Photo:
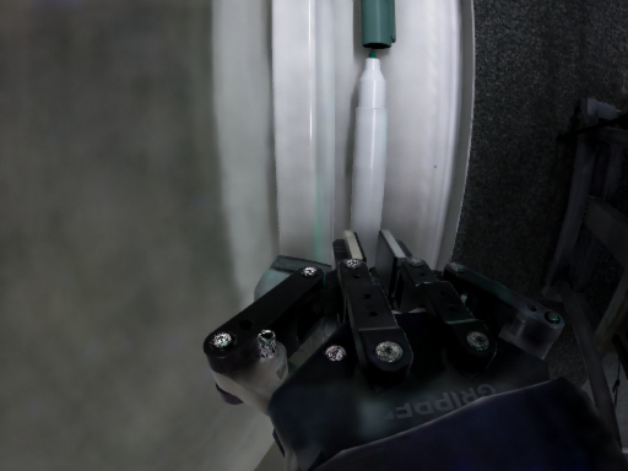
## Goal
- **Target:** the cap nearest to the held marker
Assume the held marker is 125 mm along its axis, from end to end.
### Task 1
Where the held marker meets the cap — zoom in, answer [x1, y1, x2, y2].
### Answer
[320, 0, 450, 130]
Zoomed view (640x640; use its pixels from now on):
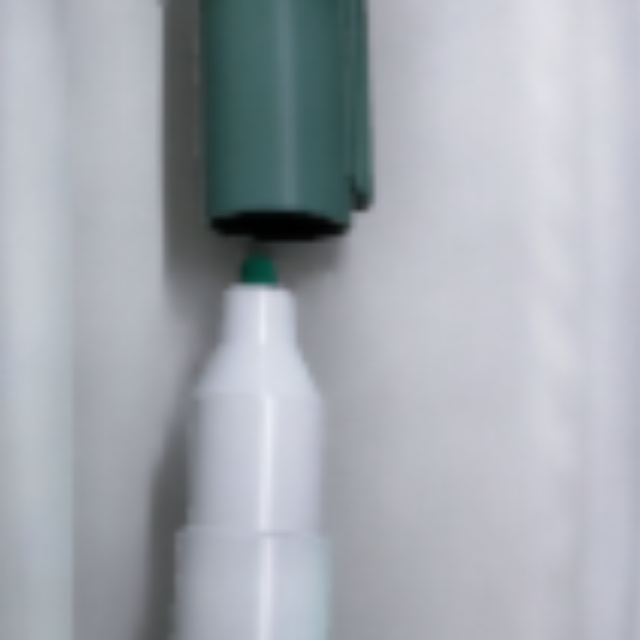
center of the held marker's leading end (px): (258, 255)
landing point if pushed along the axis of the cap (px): (257, 223)
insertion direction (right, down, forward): [-0.01, -0.91, -0.42]
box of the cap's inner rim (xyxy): [208, 210, 343, 240]
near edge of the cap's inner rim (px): (276, 210)
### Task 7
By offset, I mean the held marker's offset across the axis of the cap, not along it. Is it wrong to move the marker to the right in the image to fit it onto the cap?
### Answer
No
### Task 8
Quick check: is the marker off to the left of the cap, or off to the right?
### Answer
It's off to the left.
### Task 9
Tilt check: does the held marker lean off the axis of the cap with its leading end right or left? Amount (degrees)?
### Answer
1° right
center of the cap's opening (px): (276, 226)
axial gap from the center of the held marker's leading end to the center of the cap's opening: 3.6 mm
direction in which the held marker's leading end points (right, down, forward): [0.00, -0.91, -0.41]
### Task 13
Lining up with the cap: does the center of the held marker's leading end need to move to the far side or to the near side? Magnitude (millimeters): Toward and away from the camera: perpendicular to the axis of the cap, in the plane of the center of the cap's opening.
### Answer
Hard to tell from this view: somewhere between 3.0 mm to the near side and 9.0 mm to the far side. A closer look or another angle would help.
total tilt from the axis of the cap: 1°
